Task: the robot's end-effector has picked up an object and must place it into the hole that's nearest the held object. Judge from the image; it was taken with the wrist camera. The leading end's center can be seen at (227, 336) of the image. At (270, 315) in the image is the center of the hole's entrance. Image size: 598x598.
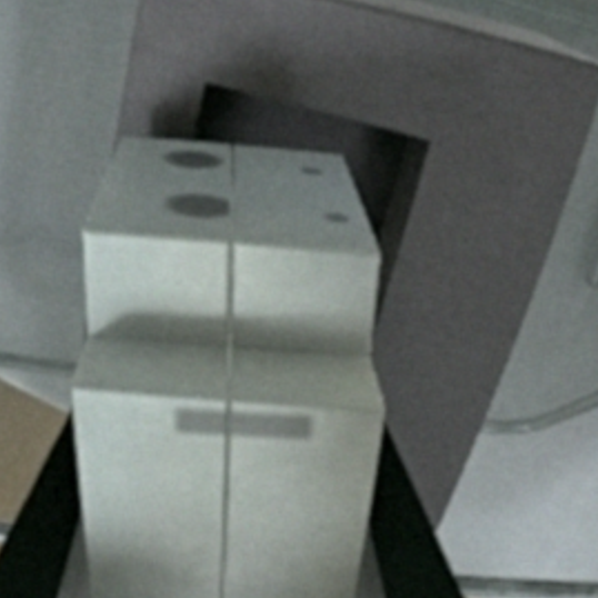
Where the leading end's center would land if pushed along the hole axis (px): (224, 317)

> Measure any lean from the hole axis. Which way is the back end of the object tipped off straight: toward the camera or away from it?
The back end is tipped away from the camera.

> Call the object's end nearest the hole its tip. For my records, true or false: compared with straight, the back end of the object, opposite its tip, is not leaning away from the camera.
False
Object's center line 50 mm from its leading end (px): (223, 565)

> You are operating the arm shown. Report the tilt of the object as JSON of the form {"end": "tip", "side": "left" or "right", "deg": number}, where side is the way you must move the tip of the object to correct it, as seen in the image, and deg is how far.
{"end": "tip", "side": "left", "deg": 5}
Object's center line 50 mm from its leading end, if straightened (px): (257, 545)
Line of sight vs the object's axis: 33°
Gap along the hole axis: 0.7 cm

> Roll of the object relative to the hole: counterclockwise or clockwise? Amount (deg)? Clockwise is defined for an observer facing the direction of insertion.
Counterclockwise, 11°

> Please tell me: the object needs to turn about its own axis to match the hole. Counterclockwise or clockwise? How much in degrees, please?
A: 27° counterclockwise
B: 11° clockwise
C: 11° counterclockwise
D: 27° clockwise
B
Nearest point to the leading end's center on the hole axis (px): (275, 334)

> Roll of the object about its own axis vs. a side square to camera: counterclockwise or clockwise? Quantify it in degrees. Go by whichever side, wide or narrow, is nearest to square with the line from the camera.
Clockwise, 1°
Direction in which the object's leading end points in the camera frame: [0.03, -0.50, 0.87]
